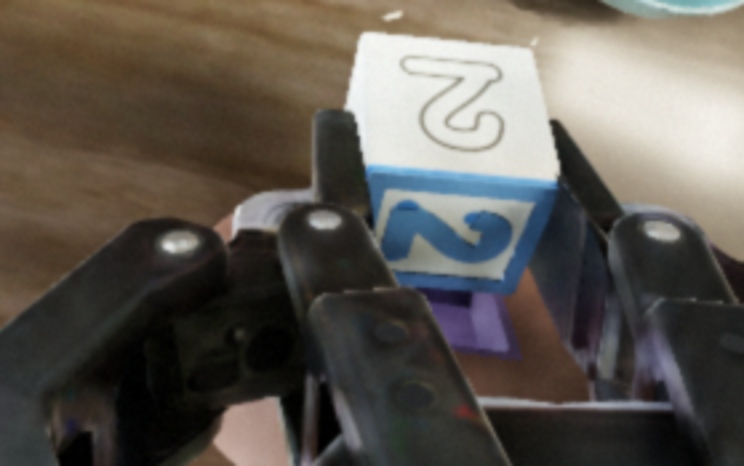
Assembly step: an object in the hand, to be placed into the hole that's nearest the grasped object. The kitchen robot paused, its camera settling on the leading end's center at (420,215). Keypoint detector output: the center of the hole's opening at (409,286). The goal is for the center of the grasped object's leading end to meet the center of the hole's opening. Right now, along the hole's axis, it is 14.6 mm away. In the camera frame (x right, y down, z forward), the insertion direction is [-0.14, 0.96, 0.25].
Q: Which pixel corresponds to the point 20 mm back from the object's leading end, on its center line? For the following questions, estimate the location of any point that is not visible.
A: (443,142)
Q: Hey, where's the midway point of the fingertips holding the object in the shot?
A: (431,169)
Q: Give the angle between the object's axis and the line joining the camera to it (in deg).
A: 39
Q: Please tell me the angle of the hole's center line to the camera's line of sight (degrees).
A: 60
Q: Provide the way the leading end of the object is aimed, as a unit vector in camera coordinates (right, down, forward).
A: [-0.12, 0.76, 0.64]
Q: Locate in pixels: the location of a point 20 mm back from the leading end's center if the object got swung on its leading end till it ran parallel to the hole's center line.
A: (440,113)
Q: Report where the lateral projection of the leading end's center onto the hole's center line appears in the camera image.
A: (422,215)
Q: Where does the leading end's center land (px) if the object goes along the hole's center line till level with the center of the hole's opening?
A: (407,286)
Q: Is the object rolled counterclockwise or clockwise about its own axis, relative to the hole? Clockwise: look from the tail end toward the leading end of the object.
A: counterclockwise
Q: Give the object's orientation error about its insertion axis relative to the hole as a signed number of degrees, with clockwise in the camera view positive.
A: -4°
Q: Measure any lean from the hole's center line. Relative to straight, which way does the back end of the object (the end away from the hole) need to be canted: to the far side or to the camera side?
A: Far side
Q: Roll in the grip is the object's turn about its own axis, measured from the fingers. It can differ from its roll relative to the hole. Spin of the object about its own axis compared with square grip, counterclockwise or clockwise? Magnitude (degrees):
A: 1° clockwise
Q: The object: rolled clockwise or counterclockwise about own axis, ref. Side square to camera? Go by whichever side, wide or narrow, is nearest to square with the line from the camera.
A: counterclockwise
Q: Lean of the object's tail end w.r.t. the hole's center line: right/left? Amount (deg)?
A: 4° right
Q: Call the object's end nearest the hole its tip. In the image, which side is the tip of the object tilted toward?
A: Left
